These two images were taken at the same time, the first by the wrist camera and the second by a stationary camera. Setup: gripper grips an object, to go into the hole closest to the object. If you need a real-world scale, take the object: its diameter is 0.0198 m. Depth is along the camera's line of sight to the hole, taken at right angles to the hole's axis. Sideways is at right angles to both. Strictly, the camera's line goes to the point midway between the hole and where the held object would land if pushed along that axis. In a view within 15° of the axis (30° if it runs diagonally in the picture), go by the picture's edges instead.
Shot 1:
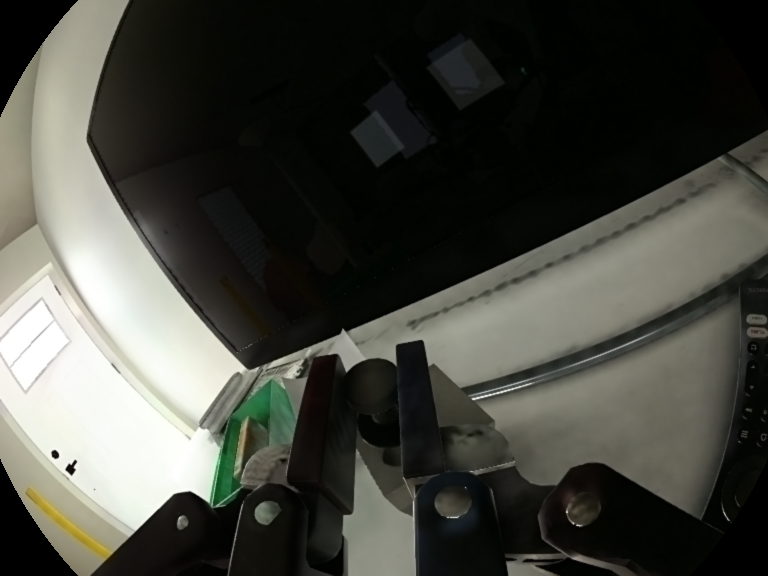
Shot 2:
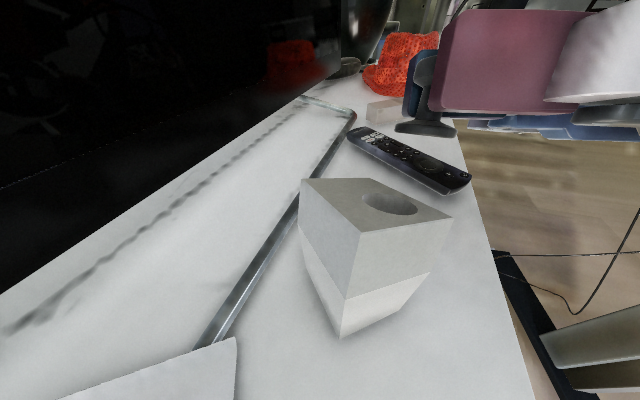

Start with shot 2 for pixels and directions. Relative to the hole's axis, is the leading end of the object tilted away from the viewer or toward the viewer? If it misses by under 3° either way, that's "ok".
ok

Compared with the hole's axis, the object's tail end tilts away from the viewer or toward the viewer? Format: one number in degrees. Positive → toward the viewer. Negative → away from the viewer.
0

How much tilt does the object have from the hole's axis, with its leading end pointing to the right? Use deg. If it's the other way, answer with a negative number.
1

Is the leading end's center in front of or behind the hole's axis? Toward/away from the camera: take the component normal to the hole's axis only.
behind

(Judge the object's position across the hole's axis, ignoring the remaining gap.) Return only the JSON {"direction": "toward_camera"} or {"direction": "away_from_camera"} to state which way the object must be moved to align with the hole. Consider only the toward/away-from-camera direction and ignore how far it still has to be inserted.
{"direction": "toward_camera"}
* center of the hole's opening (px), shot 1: [400, 441]
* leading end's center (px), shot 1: [389, 422]
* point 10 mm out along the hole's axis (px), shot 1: [393, 430]
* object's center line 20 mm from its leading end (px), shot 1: [371, 384]
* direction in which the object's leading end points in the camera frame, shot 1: [0.25, 0.82, 0.52]
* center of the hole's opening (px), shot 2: [388, 202]
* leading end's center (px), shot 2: [422, 135]
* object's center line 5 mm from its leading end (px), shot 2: [426, 120]
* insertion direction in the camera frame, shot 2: [-0.12, 0.92, 0.38]
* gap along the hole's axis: 26.4 mm
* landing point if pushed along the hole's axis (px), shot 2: [401, 202]
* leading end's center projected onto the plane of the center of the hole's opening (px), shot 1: [406, 454]
